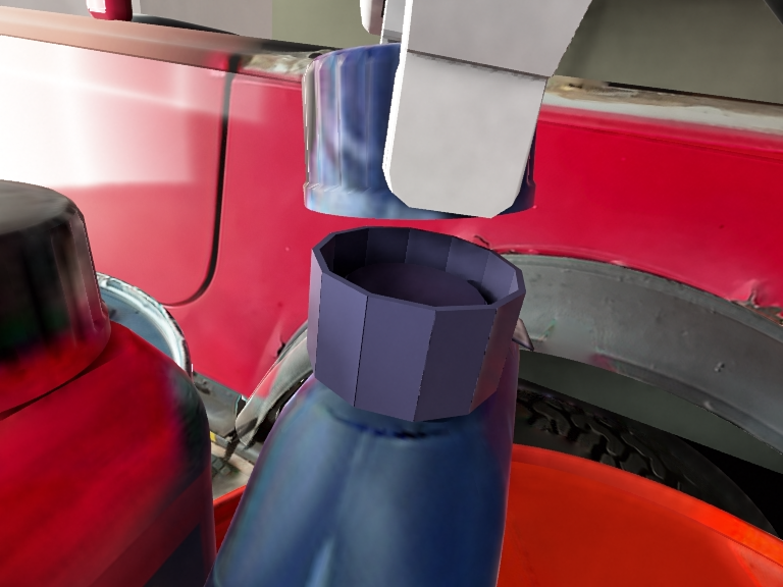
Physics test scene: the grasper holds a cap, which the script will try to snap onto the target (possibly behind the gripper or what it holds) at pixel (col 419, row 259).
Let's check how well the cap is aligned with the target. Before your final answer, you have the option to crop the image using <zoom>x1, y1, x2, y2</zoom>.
<zoom>180, 0, 580, 400</zoom>
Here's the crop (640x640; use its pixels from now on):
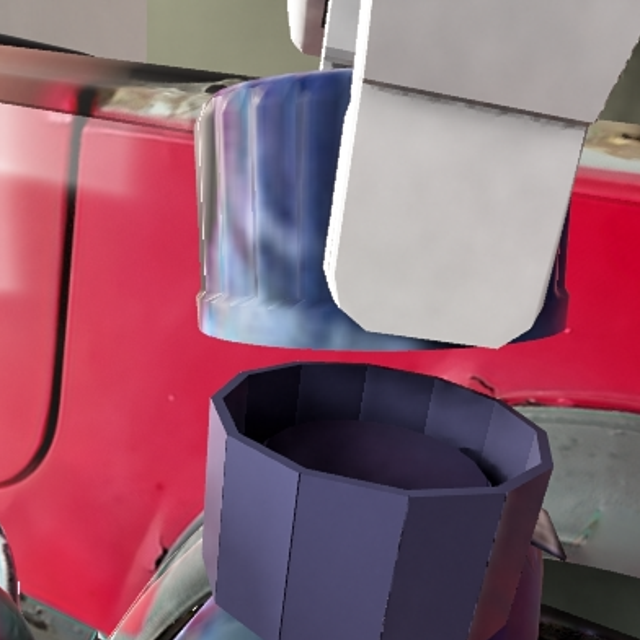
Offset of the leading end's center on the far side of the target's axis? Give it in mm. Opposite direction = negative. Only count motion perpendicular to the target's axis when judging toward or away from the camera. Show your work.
Leading end at [380, 321], target at [383, 414]
Gap along the axis ≈ 8.6 mm
Pushed straight on, it lands at [370, 380]
Its miss has a component of 31.2 px to the far side
Scale that way ≈ 2.47 px/mm
Offset = 31.2 / 2.47 = 12.6 mm
=> 12.6
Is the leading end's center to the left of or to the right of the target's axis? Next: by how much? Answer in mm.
Left, 2.5 mm
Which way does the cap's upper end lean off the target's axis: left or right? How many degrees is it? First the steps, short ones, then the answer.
Leading end at [380, 321]
10 mm back along its center line: [380, 244]
If it were straight, that would be at [392, 245]
The difference has a component of 11.9 px left
At about 7.64 px/mm, that's 11.9 / 7.64 = 1.6 mm
Its upper end leans asin(1.6 / 10) = 9° that way, so its leading end points right
=> Left, 9 degrees
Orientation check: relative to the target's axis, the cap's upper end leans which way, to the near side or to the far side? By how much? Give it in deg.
Far side, 6 degrees
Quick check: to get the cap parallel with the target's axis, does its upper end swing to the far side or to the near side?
Near side
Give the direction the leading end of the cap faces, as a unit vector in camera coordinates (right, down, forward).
[0.01, 0.94, 0.33]
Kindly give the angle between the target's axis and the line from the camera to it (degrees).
69 degrees
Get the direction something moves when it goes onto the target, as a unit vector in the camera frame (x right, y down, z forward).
[-0.13, 0.89, 0.43]
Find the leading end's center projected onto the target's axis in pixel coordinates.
[395, 348]
